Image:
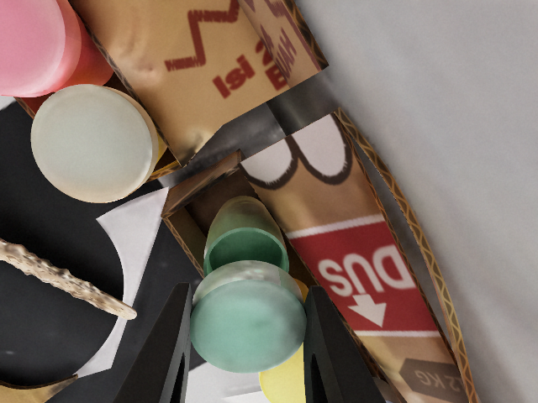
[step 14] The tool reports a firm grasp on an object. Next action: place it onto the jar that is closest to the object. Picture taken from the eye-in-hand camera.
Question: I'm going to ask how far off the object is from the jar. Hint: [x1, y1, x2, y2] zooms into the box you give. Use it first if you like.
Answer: [140, 150, 370, 380]
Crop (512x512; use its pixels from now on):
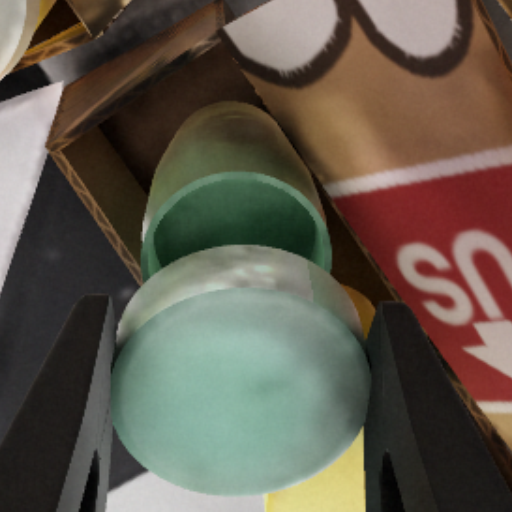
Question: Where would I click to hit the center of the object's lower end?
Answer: (240, 349)
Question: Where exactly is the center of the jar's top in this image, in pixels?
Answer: (237, 262)
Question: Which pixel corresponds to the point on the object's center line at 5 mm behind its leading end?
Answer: (241, 376)
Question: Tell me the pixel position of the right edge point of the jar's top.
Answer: (332, 254)
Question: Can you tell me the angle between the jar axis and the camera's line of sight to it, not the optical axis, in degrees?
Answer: 24°
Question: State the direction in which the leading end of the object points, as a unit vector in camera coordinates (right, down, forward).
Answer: [-0.07, -0.37, 0.93]
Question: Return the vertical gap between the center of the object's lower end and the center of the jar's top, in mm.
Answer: 8.4 mm
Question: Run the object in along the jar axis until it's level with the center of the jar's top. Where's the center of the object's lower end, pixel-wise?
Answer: (238, 316)
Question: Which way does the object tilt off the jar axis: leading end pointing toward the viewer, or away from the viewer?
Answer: Toward
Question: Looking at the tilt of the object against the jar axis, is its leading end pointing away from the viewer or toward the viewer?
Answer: Toward
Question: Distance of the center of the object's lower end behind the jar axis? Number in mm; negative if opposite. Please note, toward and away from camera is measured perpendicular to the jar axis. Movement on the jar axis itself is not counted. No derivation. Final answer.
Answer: +8.0
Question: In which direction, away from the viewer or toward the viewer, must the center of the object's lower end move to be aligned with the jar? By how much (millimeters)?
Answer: Toward, 8.0 mm
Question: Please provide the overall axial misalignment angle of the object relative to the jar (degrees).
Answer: 8°
